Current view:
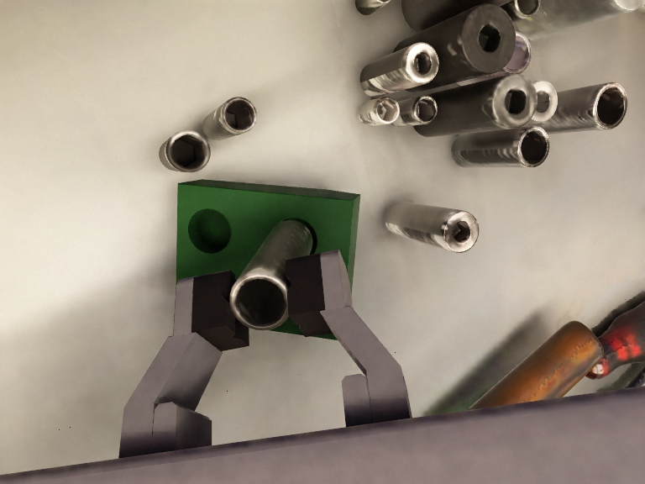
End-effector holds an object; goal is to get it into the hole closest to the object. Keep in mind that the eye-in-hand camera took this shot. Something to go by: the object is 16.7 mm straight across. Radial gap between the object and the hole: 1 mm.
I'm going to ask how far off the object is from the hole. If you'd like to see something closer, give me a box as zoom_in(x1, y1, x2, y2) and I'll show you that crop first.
zoom_in(210, 160, 360, 310)
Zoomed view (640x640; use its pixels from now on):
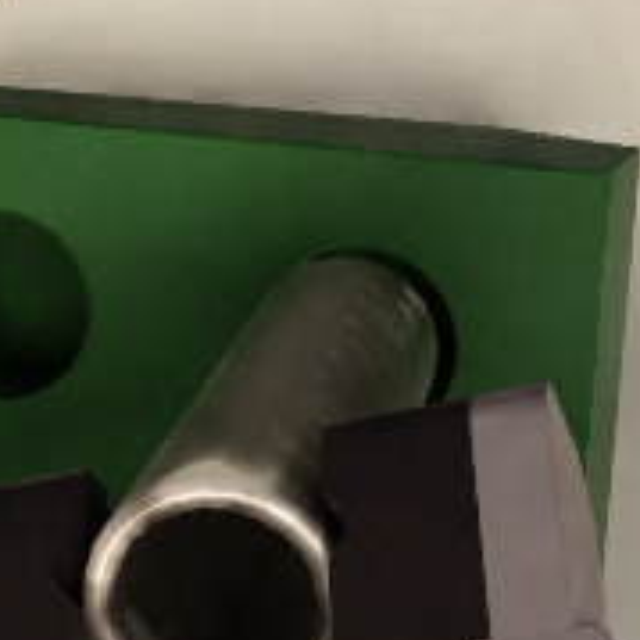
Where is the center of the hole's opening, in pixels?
(359, 345)
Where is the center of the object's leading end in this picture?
(345, 346)
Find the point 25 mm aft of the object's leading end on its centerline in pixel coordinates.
(304, 428)
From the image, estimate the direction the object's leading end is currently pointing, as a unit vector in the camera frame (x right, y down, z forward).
[0.07, -0.26, 0.96]
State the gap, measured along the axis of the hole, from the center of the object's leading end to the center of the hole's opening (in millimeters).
10.2
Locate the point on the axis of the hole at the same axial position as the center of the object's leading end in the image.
(332, 366)
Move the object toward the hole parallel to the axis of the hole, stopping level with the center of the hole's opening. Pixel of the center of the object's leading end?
(372, 326)
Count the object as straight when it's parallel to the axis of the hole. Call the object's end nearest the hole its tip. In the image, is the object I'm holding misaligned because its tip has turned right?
No
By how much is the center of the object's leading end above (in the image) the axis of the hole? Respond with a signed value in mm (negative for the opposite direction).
1.9
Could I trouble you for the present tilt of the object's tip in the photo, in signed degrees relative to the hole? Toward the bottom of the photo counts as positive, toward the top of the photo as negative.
-4°
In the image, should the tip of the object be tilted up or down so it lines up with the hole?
down
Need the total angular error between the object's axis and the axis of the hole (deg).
8
